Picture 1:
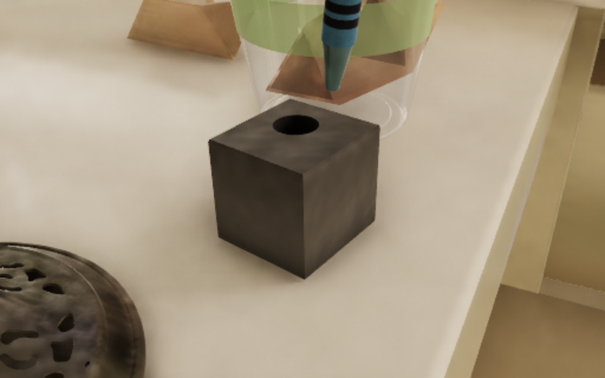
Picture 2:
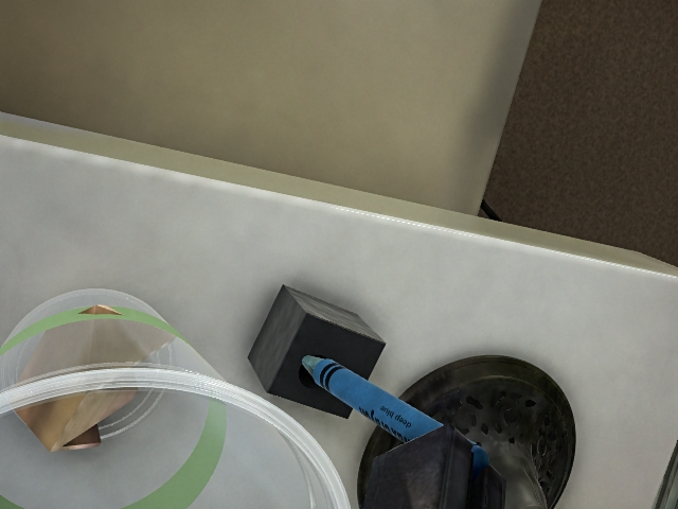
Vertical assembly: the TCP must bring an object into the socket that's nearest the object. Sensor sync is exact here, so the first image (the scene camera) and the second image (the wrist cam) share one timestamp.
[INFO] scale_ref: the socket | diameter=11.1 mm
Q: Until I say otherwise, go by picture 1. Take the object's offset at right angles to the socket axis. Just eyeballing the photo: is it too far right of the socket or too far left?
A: It's too far right.

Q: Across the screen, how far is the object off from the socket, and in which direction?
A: 9 mm to the right

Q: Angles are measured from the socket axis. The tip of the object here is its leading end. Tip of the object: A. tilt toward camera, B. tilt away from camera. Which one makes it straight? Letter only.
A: A

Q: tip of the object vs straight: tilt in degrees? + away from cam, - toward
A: +9.3°

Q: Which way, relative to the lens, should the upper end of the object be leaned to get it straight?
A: Away from the lens

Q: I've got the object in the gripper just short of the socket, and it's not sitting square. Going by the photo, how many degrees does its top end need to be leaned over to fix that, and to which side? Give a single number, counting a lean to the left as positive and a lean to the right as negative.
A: 5.7°

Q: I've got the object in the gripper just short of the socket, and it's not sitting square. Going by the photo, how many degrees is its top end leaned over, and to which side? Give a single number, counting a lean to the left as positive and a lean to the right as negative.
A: -5.7°

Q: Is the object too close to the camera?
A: No.

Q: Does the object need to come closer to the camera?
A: Yes.

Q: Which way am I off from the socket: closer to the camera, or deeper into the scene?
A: Deeper into the scene.
